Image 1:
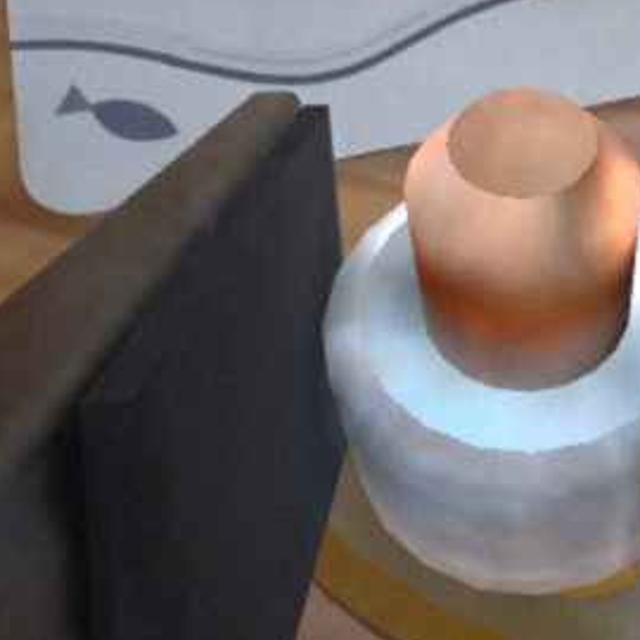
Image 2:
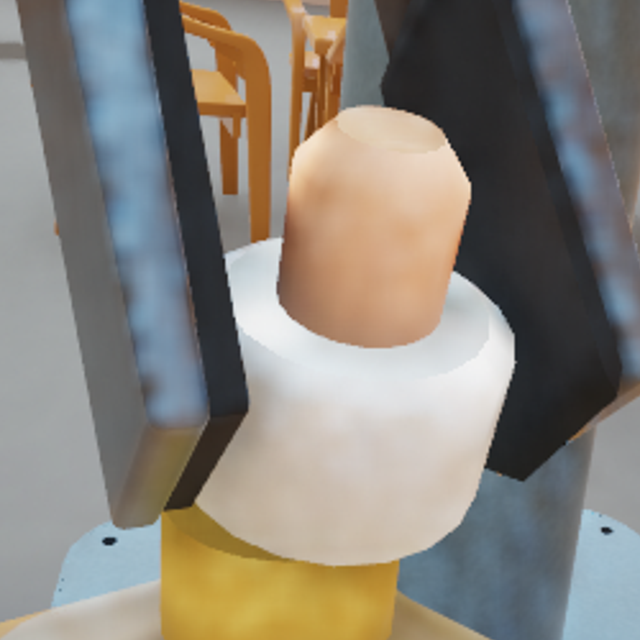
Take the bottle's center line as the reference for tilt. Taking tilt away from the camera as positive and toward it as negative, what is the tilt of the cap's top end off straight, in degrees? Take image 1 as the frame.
+13°
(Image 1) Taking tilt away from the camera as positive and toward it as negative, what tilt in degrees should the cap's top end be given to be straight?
-13°
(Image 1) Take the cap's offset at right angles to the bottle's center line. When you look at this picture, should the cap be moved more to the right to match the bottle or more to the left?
right
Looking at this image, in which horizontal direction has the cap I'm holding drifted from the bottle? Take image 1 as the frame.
To the left.
